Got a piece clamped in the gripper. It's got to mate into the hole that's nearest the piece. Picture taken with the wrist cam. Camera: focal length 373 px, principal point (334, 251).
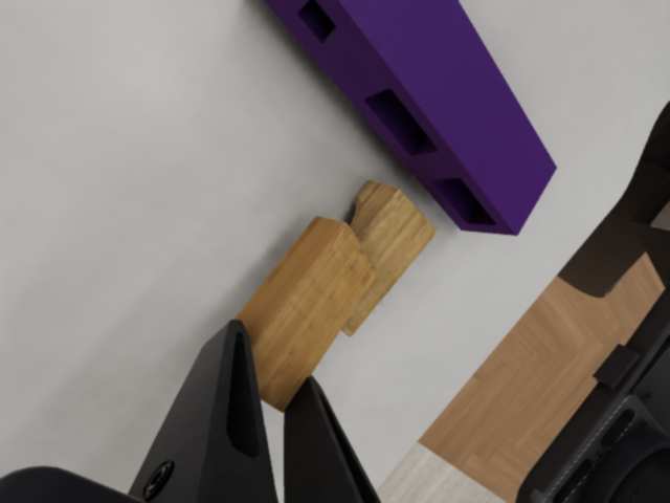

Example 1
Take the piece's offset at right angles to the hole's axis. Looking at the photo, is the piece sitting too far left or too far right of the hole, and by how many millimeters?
Too far right, 9.3 mm
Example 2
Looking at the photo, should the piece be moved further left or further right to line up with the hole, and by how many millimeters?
Further left, 9.3 mm
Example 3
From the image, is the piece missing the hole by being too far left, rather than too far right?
No
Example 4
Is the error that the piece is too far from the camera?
Yes
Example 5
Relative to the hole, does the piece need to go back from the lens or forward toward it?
Forward toward the lens, 6.9 mm.
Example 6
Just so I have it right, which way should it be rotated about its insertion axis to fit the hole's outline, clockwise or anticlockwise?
Anticlockwise
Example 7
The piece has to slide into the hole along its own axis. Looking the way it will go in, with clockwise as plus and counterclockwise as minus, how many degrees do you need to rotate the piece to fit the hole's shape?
-16°
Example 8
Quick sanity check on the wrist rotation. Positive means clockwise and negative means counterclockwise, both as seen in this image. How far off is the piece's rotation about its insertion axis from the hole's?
16°
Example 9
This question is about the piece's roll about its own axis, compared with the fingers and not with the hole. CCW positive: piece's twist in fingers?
-16°
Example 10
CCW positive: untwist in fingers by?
+16°
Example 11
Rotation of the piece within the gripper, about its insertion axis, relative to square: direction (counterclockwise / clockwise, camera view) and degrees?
clockwise, 16°
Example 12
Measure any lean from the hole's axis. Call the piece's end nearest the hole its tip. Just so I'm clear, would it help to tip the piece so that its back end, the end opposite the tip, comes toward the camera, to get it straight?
No
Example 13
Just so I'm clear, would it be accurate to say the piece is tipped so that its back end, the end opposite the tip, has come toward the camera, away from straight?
Yes
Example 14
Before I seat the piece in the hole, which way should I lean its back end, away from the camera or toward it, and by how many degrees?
Away from the camera, by 7 degrees.
